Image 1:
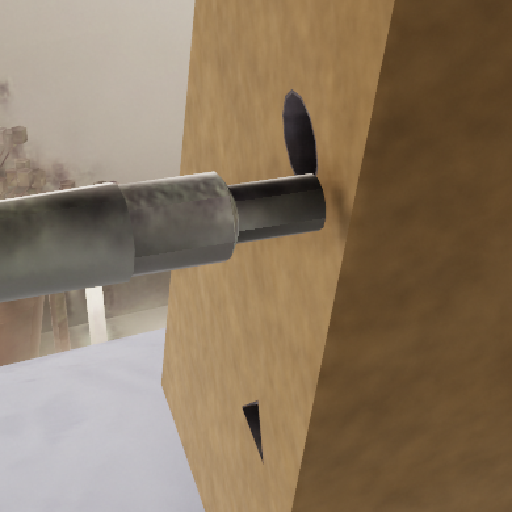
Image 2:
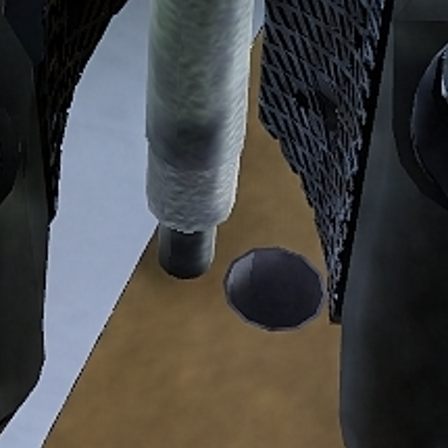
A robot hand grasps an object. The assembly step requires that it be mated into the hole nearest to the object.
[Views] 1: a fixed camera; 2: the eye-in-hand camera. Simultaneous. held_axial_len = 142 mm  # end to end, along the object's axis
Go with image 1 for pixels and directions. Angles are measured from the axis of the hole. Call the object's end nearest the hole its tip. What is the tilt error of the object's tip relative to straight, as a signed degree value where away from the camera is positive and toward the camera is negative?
+2.7°
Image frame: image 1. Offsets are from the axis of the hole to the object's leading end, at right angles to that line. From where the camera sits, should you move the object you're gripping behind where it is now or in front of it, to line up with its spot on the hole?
Behind
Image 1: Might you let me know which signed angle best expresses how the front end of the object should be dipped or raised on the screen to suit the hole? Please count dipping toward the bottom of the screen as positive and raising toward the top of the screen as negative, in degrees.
-2.3°
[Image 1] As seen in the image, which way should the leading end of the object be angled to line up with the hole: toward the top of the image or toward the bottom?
top
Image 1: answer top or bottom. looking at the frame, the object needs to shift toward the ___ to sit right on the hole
top
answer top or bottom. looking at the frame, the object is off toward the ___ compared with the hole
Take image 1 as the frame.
bottom
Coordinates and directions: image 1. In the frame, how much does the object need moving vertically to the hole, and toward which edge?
6.7 mm, toward the top edge
